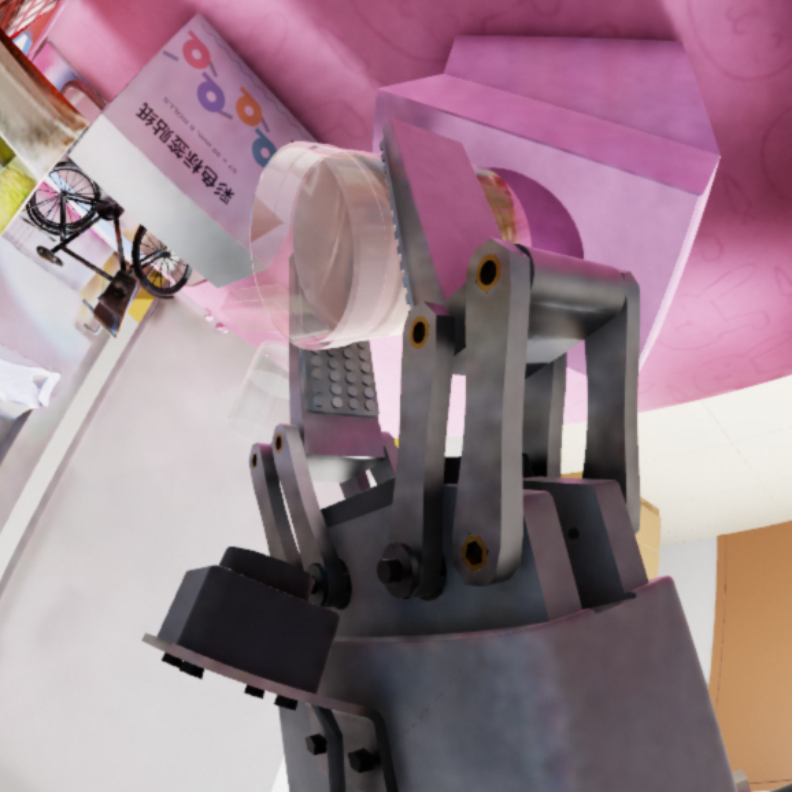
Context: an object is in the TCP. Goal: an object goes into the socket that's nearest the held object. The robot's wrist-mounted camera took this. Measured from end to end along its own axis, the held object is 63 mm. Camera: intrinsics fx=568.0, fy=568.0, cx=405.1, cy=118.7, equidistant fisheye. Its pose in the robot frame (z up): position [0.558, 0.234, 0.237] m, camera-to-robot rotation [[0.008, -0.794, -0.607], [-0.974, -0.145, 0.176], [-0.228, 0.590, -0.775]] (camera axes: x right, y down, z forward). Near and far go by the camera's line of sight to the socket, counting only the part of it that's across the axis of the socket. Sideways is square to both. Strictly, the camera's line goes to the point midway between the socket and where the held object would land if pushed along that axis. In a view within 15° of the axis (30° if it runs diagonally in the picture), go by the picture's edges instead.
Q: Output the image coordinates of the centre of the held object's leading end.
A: [466, 241]

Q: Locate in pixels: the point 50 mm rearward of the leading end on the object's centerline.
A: [336, 244]

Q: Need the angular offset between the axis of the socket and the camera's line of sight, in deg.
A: 36°

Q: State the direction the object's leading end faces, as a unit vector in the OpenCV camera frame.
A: [0.76, 0.12, 0.63]

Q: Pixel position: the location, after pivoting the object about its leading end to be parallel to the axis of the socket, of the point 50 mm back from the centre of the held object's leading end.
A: [364, 307]

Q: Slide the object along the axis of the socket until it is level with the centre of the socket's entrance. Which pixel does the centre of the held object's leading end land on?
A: [483, 229]

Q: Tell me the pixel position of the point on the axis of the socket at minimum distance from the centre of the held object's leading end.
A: [487, 257]

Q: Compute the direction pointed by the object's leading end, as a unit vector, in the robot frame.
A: [-0.48, -0.65, -0.59]

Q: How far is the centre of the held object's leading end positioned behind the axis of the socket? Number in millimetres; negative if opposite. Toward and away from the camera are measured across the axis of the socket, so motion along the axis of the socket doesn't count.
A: 3.2

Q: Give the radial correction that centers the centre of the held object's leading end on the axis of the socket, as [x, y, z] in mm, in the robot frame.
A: [-1.0, -7.5, 4.2]

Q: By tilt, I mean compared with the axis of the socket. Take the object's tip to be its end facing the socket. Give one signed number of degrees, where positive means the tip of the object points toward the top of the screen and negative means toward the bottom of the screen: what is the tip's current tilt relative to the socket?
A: -22

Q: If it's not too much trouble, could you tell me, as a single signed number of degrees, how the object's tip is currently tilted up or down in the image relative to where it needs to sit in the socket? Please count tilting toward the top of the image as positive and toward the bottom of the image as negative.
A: -22°
